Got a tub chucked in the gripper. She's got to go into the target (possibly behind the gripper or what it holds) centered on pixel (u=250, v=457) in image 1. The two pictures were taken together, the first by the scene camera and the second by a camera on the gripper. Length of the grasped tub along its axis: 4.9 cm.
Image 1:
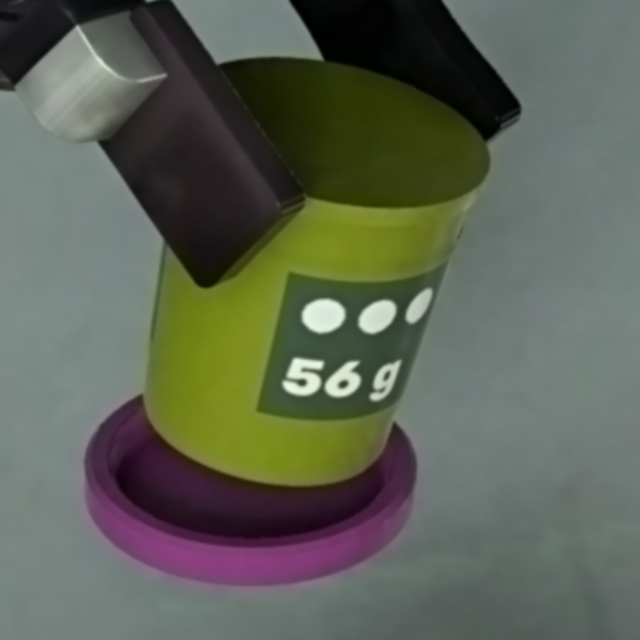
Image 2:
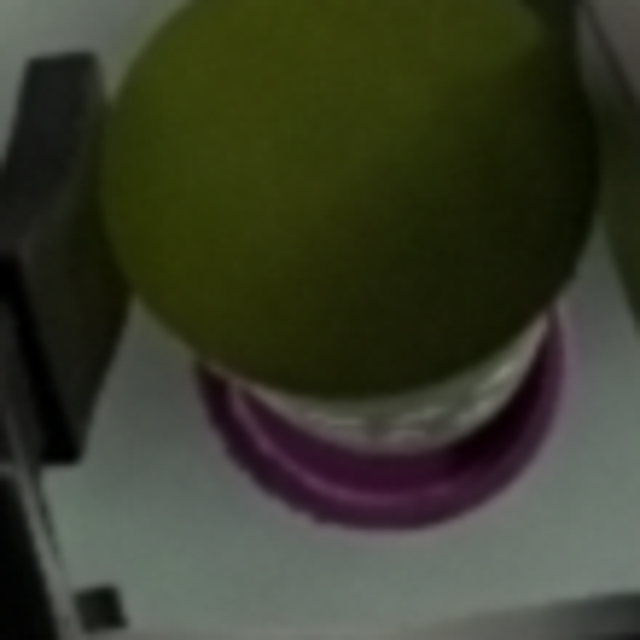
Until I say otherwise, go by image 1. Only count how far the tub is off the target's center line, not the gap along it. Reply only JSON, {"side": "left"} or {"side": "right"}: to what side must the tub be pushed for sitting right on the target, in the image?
{"side": "left"}

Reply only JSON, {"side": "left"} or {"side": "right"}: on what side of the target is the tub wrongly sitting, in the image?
{"side": "right"}

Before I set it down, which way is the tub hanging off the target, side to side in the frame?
Right

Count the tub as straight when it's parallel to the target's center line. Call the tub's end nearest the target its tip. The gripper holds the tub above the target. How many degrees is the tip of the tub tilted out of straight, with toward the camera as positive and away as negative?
+4°

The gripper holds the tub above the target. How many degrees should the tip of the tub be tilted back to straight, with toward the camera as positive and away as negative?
-4°

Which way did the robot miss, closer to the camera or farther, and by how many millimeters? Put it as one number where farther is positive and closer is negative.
-1 mm

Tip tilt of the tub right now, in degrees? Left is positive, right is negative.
+10°

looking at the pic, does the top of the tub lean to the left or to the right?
right

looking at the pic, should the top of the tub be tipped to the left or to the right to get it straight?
left
